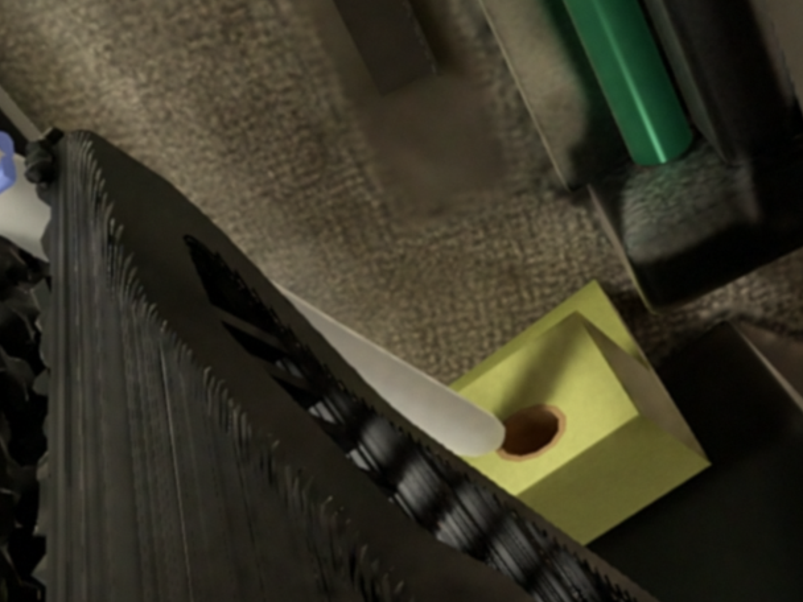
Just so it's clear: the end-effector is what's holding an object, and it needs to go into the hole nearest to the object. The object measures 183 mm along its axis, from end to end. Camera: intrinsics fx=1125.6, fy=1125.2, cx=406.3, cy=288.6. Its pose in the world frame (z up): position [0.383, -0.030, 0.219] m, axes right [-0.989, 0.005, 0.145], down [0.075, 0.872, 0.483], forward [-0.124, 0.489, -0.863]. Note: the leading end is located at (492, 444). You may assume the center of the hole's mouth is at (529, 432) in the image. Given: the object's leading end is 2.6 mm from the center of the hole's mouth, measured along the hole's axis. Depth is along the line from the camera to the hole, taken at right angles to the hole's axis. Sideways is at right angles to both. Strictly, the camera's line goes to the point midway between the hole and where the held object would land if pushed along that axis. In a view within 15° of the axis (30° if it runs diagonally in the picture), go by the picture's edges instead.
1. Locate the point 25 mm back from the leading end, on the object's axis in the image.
(420, 407)
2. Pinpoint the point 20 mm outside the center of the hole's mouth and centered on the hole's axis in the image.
(478, 405)
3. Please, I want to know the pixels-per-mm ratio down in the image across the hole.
6.1
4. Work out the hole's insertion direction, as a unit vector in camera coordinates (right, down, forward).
[0.47, 0.31, 0.82]
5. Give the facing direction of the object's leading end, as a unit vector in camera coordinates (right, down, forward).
[0.48, 0.33, 0.81]
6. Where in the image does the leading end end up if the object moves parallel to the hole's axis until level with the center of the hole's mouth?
(498, 447)
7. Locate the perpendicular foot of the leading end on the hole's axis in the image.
(523, 429)
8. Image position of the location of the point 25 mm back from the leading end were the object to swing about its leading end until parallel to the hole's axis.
(421, 410)
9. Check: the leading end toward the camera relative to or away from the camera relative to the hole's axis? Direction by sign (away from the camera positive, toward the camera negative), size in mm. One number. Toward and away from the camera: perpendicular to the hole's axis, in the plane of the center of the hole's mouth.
3.9
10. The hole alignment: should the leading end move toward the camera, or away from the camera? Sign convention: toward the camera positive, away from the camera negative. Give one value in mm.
3.9
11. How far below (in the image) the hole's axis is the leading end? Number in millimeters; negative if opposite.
4.4
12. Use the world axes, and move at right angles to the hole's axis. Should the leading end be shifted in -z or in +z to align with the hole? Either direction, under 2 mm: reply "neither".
neither
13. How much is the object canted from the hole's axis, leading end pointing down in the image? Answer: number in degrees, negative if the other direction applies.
1
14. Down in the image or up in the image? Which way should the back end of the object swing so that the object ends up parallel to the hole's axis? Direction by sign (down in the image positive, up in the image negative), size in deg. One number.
1
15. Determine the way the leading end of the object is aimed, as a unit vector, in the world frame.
[-0.55, 0.69, -0.47]
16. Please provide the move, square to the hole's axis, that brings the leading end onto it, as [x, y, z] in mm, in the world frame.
[-4.8, -3.2, 1.0]
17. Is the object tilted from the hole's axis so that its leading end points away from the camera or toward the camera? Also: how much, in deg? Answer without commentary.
1° toward
